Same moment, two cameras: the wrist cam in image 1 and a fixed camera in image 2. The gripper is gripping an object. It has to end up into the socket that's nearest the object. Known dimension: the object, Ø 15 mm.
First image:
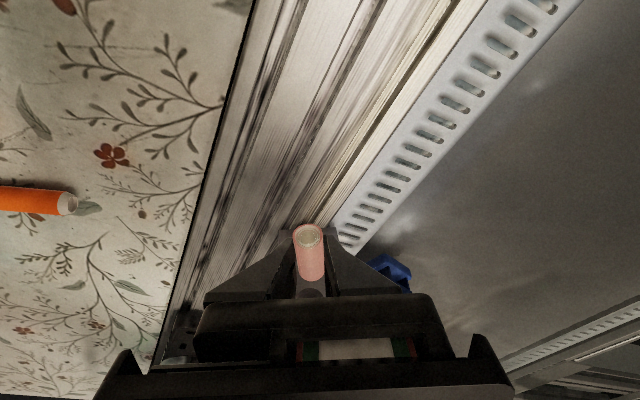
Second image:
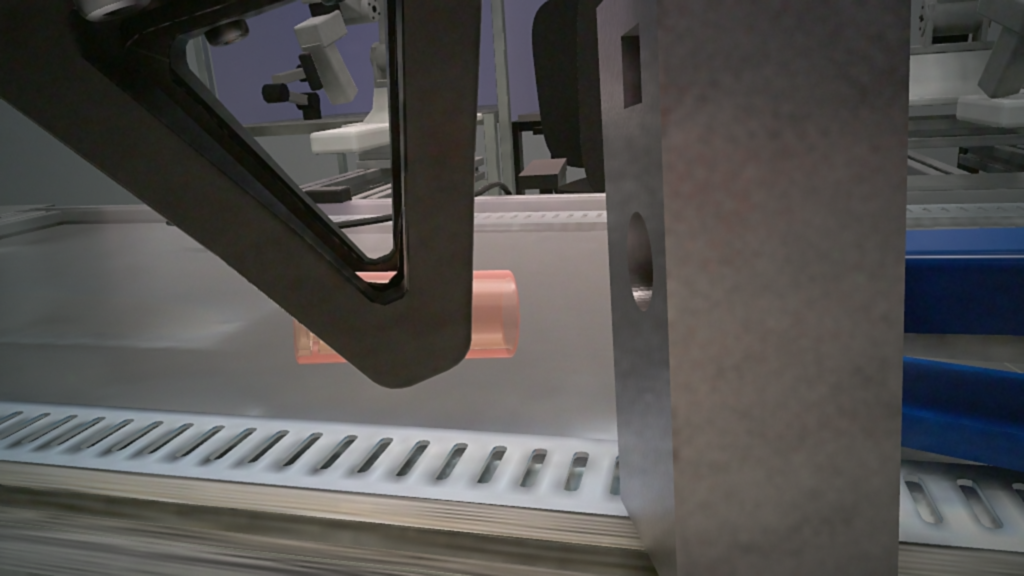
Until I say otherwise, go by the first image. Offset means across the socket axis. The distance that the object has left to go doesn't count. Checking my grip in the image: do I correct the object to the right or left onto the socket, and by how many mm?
Right, 2 mm
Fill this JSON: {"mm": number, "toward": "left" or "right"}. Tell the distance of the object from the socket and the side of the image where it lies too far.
{"mm": 2, "toward": "left"}
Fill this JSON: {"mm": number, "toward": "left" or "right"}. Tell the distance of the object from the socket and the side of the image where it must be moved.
{"mm": 2, "toward": "right"}
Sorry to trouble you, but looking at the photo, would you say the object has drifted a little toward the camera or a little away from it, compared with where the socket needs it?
away
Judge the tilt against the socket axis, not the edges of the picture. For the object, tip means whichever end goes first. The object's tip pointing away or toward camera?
away
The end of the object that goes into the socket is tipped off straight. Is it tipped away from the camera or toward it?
away
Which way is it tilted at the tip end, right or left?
right
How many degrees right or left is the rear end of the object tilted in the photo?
7° left.
